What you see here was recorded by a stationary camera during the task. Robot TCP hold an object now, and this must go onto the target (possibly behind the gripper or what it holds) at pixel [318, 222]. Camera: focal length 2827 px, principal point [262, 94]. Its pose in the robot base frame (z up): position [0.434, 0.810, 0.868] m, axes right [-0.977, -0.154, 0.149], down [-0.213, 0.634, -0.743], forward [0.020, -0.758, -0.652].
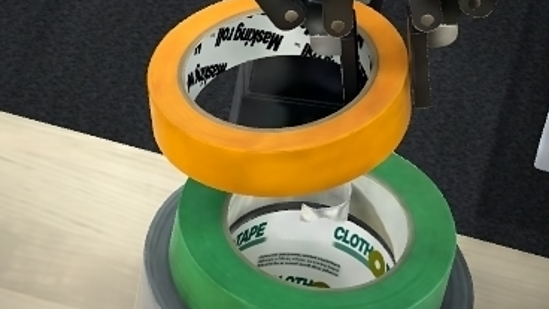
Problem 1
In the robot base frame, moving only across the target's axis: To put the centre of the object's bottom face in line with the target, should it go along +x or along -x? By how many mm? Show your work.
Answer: Move right ≈ 24.2 mm, along [-1.00, 0.00, 0.00]
Move to the far side ≈ -22.7 mm, along [0.00, -1.00, 0.00]
x: 24.2 × -1.0 + -22.7 × 0.0 = -24.2 mm
Answer: -x, 24.2 mm
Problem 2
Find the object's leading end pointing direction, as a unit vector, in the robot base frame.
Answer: [-0.23, 0.01, -0.97]
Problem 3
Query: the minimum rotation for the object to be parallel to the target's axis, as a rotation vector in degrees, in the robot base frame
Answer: [-1, -13, 0]
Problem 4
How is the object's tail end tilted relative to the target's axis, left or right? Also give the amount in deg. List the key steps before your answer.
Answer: Leading end at [281, 113]
20 mm back along its center line: [278, 74]
If it were straight, that would be at [289, 76]
The difference has a component of 11.2 px left
At about 2.47 px/mm, that's 11.2 / 2.47 = 4.5 mm
Its tail end leans asin(4.5 / 20) = 13° that way, so its leading end points right
Answer: left, 13°
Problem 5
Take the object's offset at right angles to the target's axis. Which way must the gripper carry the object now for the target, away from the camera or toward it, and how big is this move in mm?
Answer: Toward the camera, 22.7 mm.
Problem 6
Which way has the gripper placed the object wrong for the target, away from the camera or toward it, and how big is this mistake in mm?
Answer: Away from the camera, 22.7 mm.
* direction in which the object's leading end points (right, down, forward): [0.08, 0.78, 0.62]
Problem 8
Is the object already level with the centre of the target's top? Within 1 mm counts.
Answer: no
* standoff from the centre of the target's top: 33.8 mm
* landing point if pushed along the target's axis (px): [269, 173]
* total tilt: 13°
